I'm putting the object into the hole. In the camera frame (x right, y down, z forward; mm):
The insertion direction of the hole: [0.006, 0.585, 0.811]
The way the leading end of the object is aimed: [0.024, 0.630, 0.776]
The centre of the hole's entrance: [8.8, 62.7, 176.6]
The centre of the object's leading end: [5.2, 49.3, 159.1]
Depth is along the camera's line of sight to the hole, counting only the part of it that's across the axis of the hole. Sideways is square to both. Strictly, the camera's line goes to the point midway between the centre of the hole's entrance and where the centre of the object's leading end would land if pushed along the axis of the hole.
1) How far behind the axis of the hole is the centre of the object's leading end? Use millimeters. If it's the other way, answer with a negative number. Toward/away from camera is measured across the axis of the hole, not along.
0.2
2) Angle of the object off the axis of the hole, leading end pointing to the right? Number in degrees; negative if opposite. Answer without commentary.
1
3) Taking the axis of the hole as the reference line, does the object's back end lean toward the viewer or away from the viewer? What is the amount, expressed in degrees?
3 degrees away
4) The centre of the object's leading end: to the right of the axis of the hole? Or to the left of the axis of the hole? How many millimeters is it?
3.6 mm left
